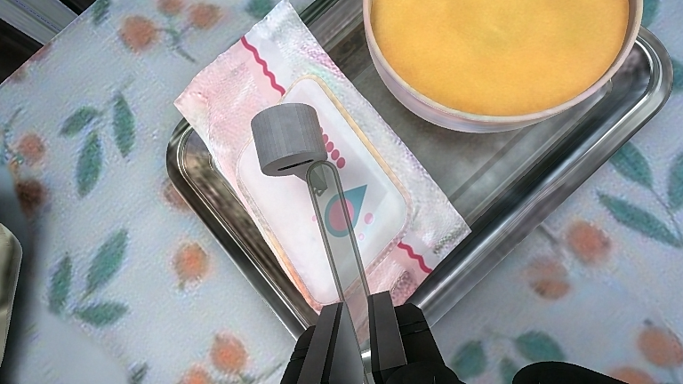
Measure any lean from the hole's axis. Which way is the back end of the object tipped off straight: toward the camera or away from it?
The back end is tipped away from the camera.
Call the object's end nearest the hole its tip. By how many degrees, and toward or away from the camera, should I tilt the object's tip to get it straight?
10 degrees, away from the camera.
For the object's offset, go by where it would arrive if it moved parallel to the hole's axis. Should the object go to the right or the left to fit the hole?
It should go to the left.
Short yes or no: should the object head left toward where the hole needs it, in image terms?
Yes
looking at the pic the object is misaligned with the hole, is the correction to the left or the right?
to the left
